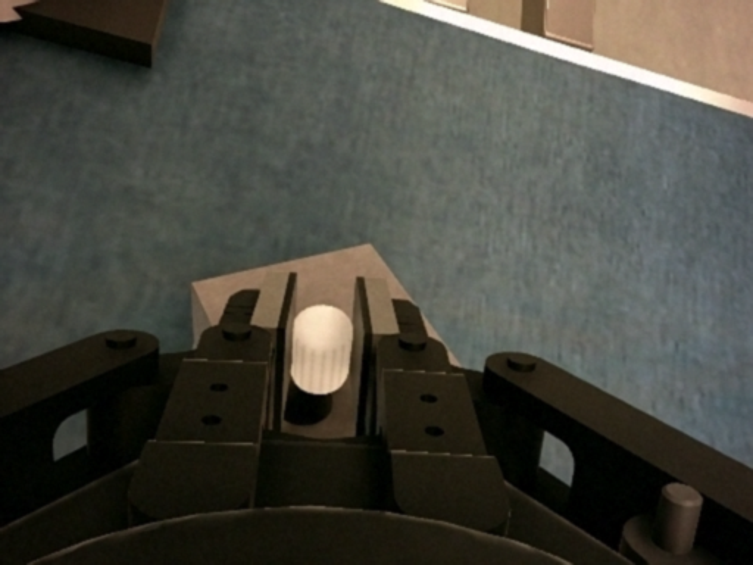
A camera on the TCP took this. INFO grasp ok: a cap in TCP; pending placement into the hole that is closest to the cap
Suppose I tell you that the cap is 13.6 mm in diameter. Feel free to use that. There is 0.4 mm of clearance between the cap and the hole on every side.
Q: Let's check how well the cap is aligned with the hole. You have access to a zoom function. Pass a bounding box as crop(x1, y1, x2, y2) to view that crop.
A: crop(220, 280, 390, 450)
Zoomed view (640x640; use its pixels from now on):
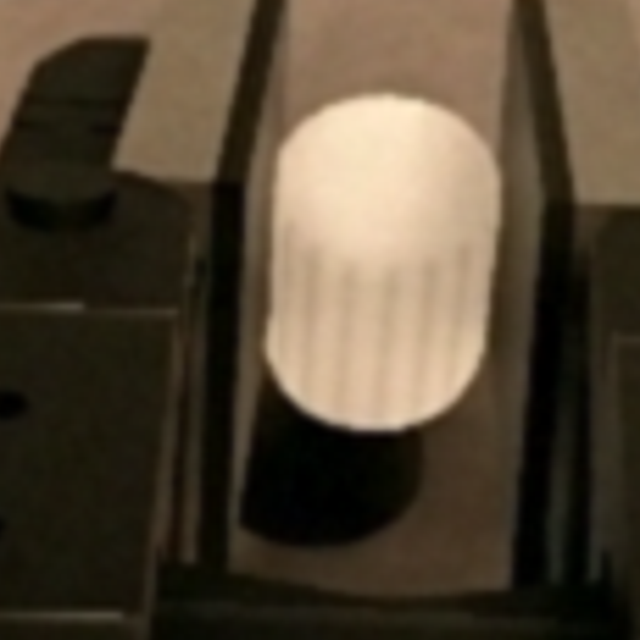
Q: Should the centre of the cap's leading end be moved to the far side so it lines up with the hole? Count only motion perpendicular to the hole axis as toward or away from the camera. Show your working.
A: Leading end at [372, 352], hole at [311, 457]
Gap along the axis ≈ 5.8 mm
Pushed straight in, it lands at [366, 412]
Its miss has a component of 49.1 px to the far side
Scale that way ≈ 11.84 px/mm
Offset = 49.1 / 11.84 = 4.1 mm
=> no
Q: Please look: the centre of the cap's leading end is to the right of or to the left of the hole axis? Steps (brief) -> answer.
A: Leading end at [372, 352], hole at [311, 457]
Gap along the axis ≈ 5.8 mm
Pushed straight in, it lands at [366, 412]
Its miss has a component of 51.5 px right
Scale that way ≈ 15.68 px/mm
Offset = 51.5 / 15.68 = 3.3 mm
=> right
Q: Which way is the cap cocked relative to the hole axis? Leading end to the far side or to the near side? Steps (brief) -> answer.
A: Leading end at [372, 352]
10 mm back along its center line: [380, 256]
If it were straight, that would be at [382, 241]
The difference has a component of 13.9 px to the near side
At about 11.64 px/mm, that's 13.9 / 11.64 = 1.2 mm
Its tail end leans asin(1.2 / 10) = 7° that way, so its leading end points to the far side
=> far side
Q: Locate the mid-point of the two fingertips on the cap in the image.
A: [390, 175]
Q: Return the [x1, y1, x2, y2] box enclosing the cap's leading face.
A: [264, 267, 479, 441]
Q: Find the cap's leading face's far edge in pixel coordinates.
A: [378, 267]
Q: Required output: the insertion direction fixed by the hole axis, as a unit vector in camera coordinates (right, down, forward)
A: [-0.11, 0.75, 0.65]
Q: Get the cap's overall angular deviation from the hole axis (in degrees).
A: 7°
